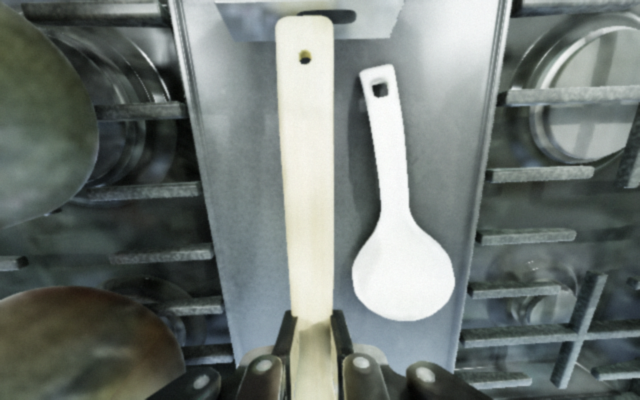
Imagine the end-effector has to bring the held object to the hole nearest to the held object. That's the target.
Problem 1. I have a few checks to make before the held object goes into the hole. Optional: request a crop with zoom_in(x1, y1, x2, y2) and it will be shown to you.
zoom_in(210, 0, 460, 250)
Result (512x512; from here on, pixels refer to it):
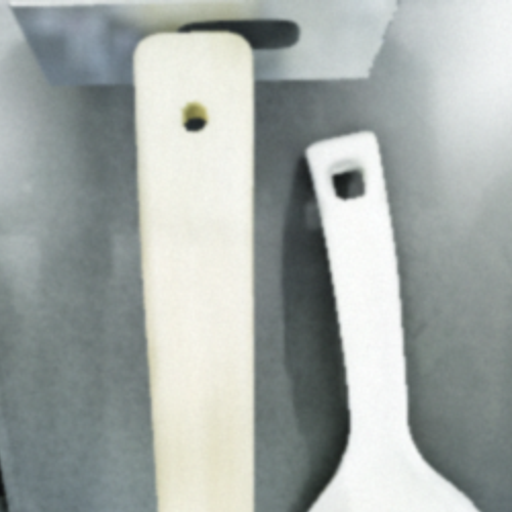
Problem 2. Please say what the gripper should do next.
Tilt the held object's back end 6° to the near side, pivoting on its leading end. Move the held object 10.2 mm right and 1.2 mm to the far side. Then push it straight in.
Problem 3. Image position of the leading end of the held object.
[192, 41]
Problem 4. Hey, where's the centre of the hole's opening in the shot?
[238, 35]
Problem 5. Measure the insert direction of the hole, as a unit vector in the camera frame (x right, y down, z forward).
[-0.04, -1.00, 0.03]
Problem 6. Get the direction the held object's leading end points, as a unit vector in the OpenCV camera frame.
[-0.03, -1.00, -0.06]
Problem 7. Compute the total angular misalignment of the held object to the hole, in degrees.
6
